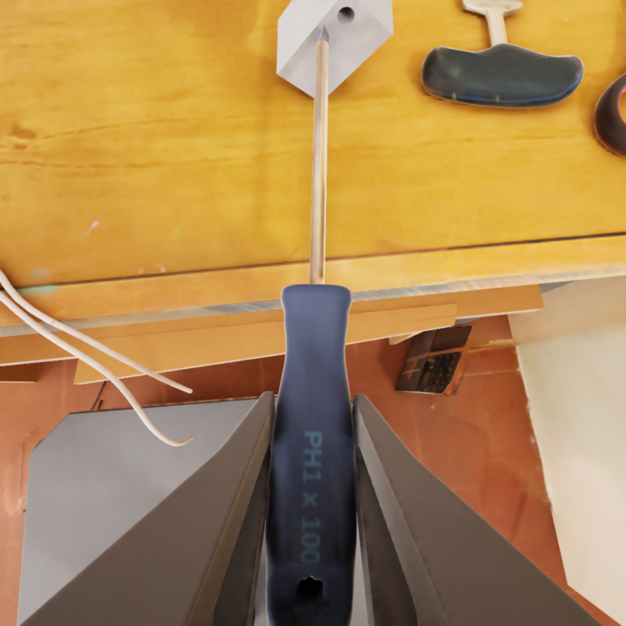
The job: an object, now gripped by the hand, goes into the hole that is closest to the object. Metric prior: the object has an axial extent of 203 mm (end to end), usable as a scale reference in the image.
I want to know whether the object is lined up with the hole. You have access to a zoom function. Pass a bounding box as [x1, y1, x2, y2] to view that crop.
[280, 0, 380, 100]
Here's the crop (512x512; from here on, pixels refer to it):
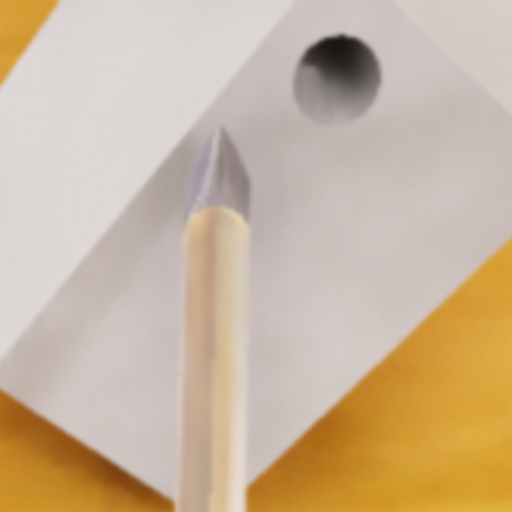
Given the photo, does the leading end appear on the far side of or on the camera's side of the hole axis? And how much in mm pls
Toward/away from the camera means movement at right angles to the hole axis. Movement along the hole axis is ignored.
0.9 mm to the far side
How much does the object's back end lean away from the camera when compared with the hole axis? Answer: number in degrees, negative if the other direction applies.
0
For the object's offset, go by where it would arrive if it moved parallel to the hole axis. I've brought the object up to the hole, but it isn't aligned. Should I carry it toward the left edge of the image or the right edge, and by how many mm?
The right edge, 8.9 mm
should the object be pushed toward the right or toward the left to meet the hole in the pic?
toward the right
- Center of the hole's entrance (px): [336, 82]
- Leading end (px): [219, 128]
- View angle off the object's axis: 39°
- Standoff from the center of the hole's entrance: 2.4 mm
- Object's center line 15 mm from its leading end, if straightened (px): [219, 293]
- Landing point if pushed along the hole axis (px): [219, 102]
